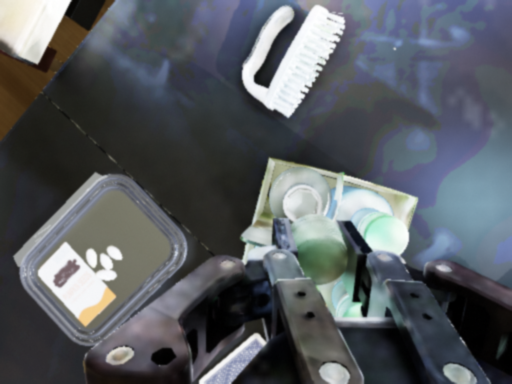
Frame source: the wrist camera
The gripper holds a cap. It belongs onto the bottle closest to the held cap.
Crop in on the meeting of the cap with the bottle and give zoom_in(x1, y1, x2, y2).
zoom_in(240, 150, 370, 280)
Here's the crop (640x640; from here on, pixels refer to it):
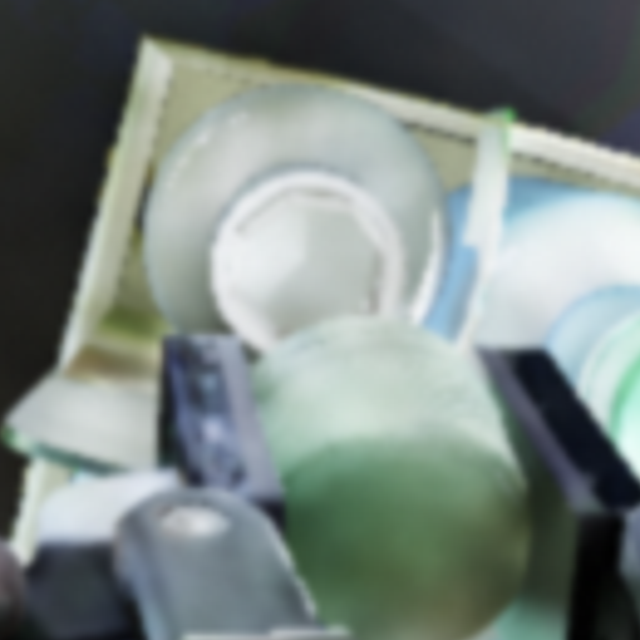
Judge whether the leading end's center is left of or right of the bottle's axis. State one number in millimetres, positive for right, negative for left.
2.6
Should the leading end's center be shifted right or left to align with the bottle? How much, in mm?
left, 2.6 mm
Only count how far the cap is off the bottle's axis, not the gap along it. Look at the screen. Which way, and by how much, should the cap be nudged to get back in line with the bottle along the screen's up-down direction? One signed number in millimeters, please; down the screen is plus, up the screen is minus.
-10.8 mm
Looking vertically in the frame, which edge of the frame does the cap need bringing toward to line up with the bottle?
The top edge
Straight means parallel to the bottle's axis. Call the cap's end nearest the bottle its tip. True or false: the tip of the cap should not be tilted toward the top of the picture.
True
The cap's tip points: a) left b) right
a
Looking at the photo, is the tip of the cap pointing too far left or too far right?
It's pointing too far left.
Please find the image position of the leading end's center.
(356, 429)
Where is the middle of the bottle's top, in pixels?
(312, 277)
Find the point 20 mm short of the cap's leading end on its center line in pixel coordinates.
(393, 555)
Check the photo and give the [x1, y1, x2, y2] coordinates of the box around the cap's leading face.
[226, 315, 486, 537]
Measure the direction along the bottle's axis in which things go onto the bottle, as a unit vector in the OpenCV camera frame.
[0.09, -0.05, 0.99]
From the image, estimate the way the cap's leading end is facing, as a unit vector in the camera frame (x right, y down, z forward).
[-0.01, -0.42, 0.91]
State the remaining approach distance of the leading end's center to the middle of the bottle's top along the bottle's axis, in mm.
Hard to tell from nearly end-on: about 35 to 57 mm. A side view would help.
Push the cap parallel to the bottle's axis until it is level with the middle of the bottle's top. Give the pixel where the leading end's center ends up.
(334, 368)
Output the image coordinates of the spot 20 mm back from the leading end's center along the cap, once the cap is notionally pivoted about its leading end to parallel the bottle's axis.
(371, 472)
